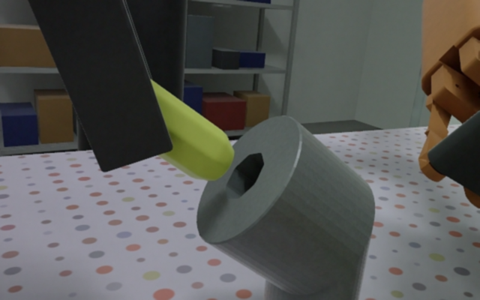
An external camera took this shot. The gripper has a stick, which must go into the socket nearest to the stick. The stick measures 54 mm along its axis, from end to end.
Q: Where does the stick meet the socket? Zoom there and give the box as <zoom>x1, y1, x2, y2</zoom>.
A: <zoom>140, 90, 300, 250</zoom>
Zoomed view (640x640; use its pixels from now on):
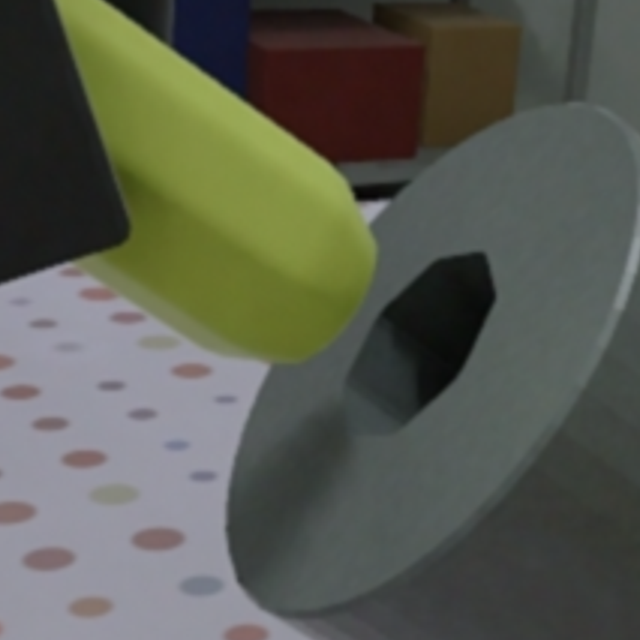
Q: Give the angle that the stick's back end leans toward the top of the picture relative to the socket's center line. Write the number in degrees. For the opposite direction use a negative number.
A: -2
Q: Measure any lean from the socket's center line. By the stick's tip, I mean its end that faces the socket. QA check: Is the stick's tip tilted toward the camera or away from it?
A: The tip is tilted 4° toward the camera.
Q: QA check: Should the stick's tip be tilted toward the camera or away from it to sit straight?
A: The tip should be tilted 4° away from the camera.
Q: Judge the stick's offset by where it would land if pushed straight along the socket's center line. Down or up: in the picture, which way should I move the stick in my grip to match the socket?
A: up
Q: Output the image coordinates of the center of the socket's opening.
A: [416, 342]
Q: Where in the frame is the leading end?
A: [336, 304]
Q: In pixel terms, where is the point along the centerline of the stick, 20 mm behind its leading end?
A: [148, 176]
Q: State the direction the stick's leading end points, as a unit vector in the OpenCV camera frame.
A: [0.76, 0.54, 0.34]
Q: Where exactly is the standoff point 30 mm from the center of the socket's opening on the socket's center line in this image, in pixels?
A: [148, 145]
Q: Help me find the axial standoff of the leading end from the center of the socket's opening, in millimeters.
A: 7.9 mm
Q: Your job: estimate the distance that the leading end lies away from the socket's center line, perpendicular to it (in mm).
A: 1.8 mm
